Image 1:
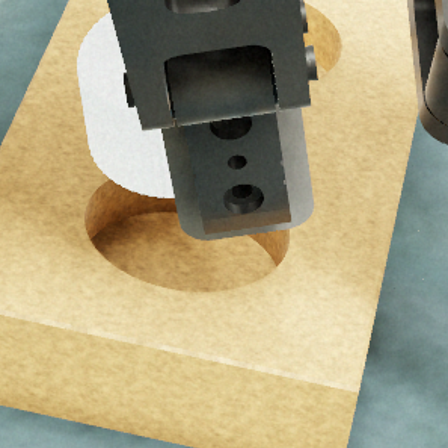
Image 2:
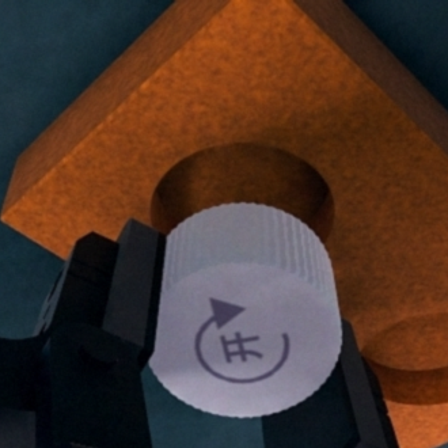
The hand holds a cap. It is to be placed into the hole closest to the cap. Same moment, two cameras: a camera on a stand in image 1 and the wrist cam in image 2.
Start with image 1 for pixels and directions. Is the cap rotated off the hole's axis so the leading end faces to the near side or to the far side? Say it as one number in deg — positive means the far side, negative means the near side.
+9
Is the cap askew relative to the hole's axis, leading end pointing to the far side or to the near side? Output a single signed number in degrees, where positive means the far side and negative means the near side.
+9
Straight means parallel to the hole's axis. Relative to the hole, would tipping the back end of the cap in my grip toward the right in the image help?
Yes
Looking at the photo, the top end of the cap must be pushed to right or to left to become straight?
right
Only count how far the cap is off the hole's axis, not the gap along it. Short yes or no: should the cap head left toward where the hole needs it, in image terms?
No
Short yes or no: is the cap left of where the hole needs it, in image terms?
Yes
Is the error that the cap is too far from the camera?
No
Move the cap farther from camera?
Yes
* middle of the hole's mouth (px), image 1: [187, 225]
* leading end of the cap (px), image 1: [182, 133]
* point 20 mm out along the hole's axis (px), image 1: [201, 133]
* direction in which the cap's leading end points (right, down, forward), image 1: [0.05, 0.68, 0.73]
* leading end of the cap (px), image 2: [241, 282]
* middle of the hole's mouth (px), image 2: [242, 217]
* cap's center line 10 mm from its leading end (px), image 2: [241, 315]
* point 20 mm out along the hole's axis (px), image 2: [241, 292]
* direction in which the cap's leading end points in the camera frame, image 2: [0.02, -0.55, 0.83]
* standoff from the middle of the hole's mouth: 21 mm
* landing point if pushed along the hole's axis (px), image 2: [242, 202]
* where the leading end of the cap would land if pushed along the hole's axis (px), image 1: [168, 231]
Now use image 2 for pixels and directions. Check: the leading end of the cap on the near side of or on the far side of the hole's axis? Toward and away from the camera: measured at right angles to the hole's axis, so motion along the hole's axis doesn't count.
near side
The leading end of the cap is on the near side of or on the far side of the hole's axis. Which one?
near side
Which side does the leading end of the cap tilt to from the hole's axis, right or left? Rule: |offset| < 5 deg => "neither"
neither
